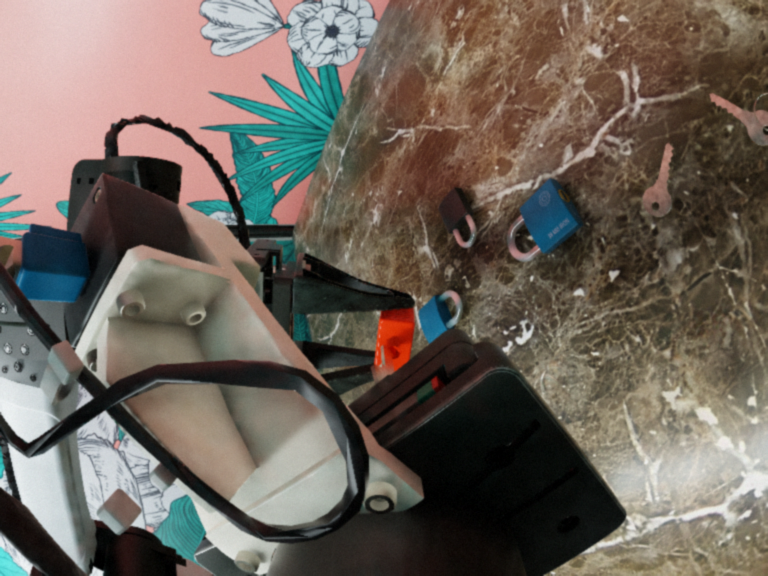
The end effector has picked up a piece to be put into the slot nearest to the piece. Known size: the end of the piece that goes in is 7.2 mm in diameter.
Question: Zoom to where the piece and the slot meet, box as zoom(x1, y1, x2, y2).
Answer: zoom(340, 320, 440, 420)
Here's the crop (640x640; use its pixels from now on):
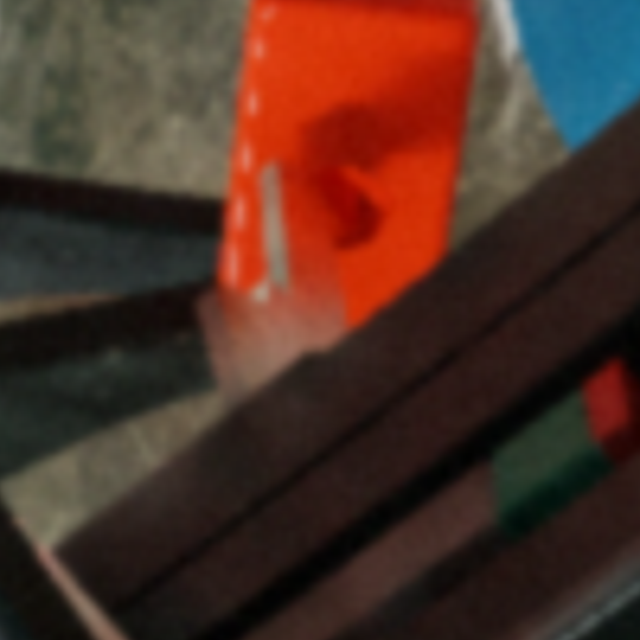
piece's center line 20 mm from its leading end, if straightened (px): [280, 285]
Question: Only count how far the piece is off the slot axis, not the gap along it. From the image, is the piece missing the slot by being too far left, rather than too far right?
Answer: Yes
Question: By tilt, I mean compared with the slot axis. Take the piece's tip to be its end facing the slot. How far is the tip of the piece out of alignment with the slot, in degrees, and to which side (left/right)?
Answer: 5 degrees, left
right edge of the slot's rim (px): [388, 212]
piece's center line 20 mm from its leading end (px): [305, 281]
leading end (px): [293, 179]
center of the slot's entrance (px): [340, 208]
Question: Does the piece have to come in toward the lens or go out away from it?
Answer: out
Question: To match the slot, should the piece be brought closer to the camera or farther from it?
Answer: Farther
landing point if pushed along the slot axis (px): [294, 168]
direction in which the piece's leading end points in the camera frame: [-0.04, -0.25, 0.97]
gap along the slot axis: 2.3 mm
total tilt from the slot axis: 6 degrees
